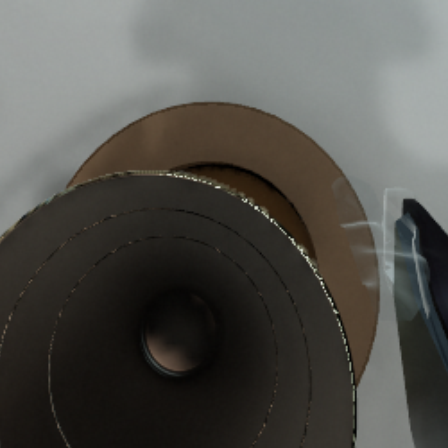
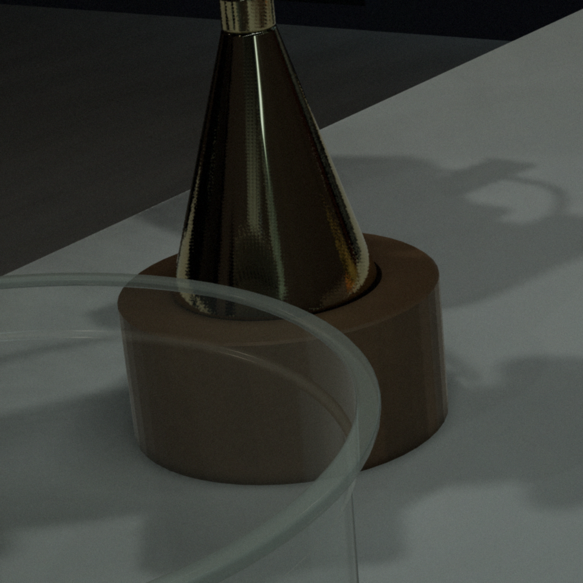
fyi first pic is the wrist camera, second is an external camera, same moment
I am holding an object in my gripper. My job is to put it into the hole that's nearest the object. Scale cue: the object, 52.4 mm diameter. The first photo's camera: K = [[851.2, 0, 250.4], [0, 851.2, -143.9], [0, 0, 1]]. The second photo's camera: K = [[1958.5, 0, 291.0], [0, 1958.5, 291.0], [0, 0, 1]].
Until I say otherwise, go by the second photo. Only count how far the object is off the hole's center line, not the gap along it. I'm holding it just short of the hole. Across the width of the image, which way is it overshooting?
To the left.
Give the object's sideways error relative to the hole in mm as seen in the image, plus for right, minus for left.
-0.9 mm
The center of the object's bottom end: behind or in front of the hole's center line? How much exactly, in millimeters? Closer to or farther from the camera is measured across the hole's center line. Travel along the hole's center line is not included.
in front, 0.3 mm
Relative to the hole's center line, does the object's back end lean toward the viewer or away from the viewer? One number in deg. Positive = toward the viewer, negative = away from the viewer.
1
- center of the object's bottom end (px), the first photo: [208, 284]
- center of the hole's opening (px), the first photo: [207, 280]
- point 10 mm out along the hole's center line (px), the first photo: [204, 284]
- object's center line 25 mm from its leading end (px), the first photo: [201, 295]
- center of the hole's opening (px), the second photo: [277, 282]
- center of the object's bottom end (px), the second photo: [274, 281]
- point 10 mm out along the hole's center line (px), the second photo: [273, 245]
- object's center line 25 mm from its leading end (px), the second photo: [264, 188]
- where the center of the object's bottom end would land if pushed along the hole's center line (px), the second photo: [274, 282]
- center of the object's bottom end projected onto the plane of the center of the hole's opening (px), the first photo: [208, 283]
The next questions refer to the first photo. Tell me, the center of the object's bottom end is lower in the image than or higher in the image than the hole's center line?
lower
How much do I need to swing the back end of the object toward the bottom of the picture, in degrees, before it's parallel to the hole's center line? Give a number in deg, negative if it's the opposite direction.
0
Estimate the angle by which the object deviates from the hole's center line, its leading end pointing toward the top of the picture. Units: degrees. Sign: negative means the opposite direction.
0
